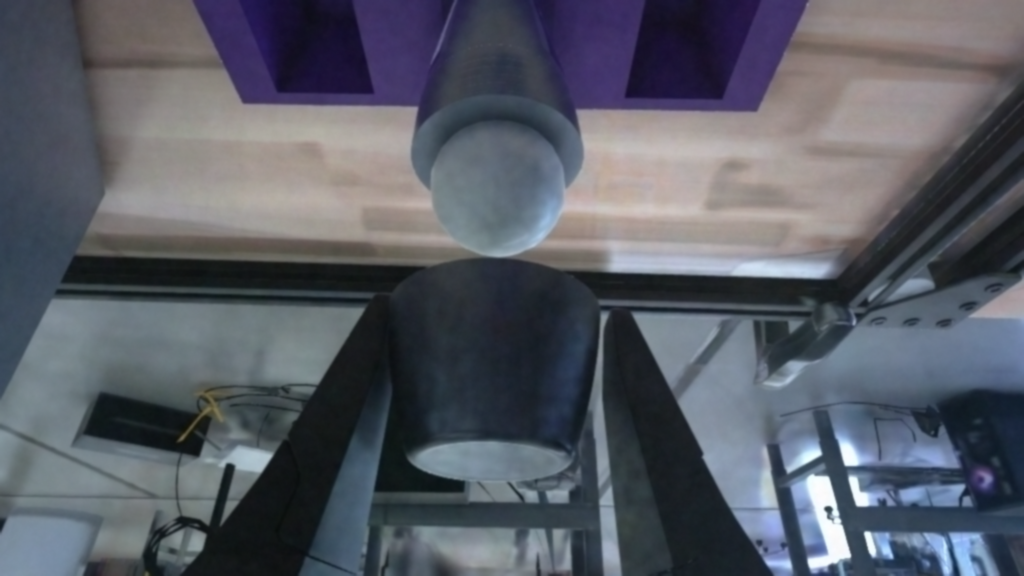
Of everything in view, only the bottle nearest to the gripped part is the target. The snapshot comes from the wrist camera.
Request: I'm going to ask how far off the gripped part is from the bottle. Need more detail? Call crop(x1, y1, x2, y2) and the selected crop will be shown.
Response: crop(260, 136, 700, 576)
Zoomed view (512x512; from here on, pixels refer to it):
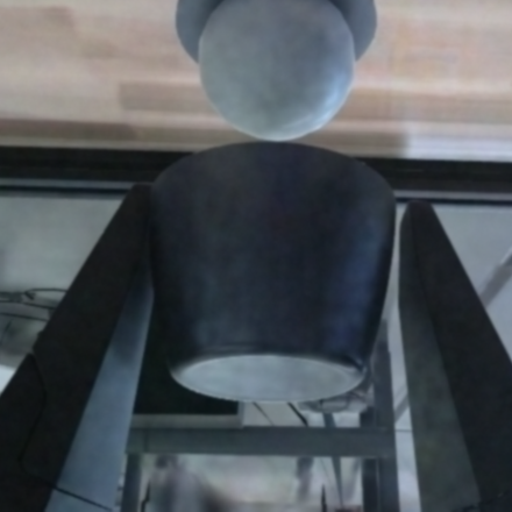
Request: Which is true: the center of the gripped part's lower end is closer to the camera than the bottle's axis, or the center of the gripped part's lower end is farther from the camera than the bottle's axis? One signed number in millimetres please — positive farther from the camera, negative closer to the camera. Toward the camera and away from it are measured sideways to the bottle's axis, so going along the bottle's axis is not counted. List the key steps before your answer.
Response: Leading end at (273, 209), bottle at (275, 124)
Gap along the axis ≈ 20.6 mm
Pushed straight on, it lands at (276, 120)
Its miss has a component of 4.6 px closer to the camera
Scale that way ≈ 2.96 px/mm
Offset = 4.6 / 2.96 = 1.6 mm
Answer: -1.6
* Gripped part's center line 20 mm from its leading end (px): (268, 313)
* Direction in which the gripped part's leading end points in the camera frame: [0.02, -0.85, 0.52]
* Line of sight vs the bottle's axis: 54°
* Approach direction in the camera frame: [0.01, -0.85, 0.53]
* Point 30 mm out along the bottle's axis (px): (270, 260)
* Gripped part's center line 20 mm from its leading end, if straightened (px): (269, 313)
